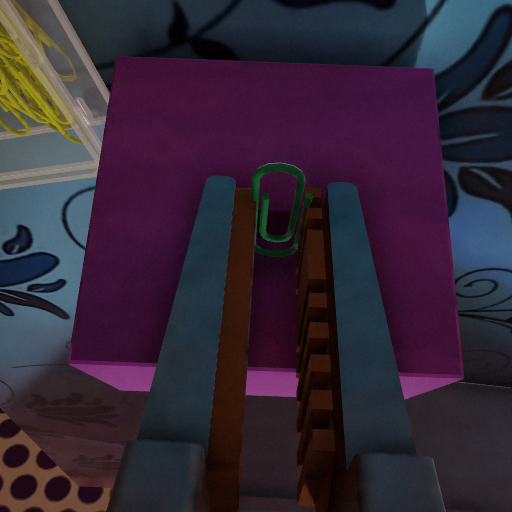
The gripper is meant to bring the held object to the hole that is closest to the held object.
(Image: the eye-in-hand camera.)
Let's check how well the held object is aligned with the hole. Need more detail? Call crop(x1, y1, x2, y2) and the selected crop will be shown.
crop(180, 160, 370, 350)
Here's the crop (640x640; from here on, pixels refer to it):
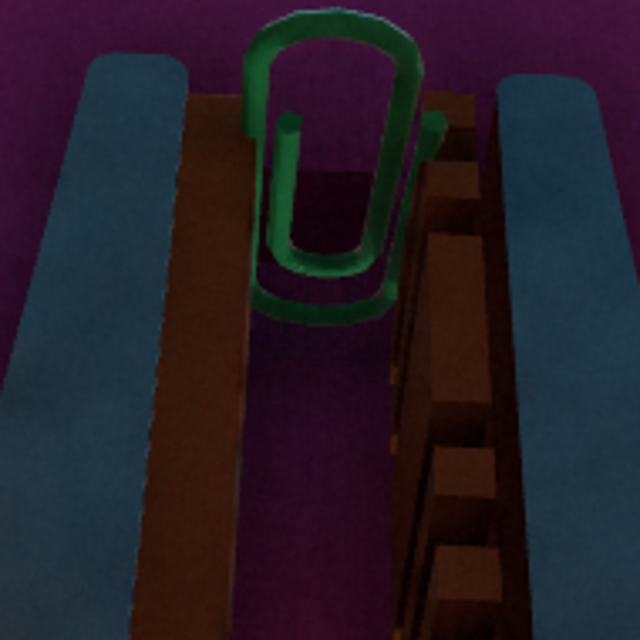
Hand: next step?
Move the held object 3 mm left and 6 mm to the far side. Then guide it straight in.
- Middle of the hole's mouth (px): (267, 214)
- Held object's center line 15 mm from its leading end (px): (333, 191)
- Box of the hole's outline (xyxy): [146, 163, 386, 267]
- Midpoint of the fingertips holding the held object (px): (330, 213)
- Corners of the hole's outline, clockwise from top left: (151, 163), (386, 172), (385, 267), (146, 257)
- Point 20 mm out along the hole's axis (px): (278, 21)
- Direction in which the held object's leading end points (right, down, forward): [-0.03, 0.36, 0.93]
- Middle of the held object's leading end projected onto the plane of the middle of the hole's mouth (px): (312, 328)
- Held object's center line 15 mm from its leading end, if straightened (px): (329, 195)
